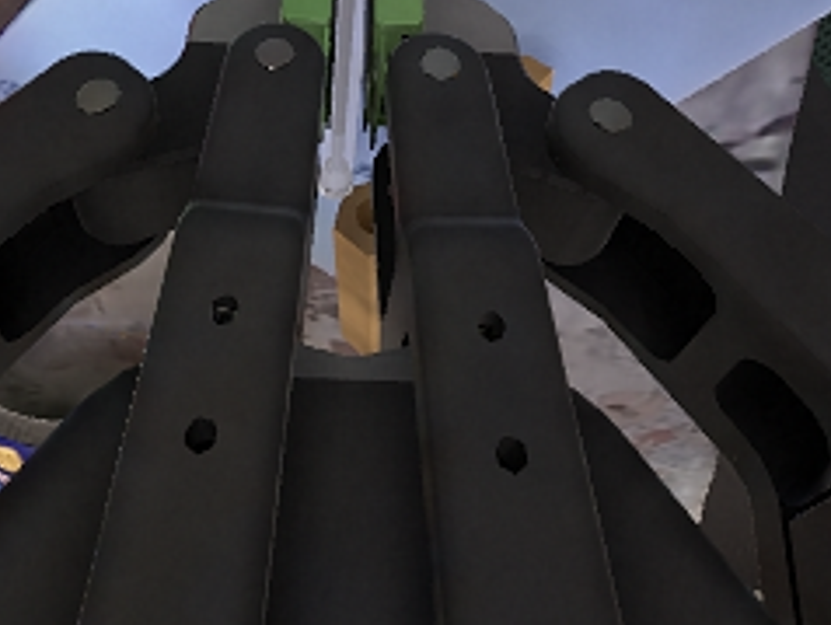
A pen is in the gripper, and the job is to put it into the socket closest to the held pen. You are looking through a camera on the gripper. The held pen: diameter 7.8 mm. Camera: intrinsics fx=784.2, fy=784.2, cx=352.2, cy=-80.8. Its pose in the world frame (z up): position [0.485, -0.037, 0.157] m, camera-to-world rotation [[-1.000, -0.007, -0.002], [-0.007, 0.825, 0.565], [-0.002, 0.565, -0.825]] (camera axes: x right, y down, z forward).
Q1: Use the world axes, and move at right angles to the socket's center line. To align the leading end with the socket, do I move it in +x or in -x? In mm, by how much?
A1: -x, 9.1 mm

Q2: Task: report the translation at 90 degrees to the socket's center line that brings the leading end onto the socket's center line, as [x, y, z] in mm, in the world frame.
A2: [-9.1, -0.4, 4.3]

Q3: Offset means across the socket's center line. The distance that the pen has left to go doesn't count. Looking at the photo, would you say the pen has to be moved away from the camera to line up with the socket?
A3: No

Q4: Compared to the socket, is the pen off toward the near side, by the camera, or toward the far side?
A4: Toward the far side, 4.7 mm.

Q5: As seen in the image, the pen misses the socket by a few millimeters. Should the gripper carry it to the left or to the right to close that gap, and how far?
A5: To the right, 8.9 mm

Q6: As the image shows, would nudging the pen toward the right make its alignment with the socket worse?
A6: No

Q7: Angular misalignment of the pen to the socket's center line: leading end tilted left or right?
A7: left

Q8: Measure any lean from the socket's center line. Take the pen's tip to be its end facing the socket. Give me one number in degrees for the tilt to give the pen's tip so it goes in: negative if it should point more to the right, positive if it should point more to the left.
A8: -5°

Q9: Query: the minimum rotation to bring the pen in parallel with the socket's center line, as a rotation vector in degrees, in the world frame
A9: [0, 0, 5]
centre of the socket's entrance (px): (378, 214)
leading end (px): (335, 186)
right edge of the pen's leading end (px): (353, 186)
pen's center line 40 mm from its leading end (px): (344, 50)
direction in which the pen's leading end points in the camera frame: [-0.06, 0.83, 0.56]
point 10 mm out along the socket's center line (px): (377, 185)
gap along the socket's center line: 4.2 mm
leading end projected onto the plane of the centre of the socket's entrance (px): (335, 198)
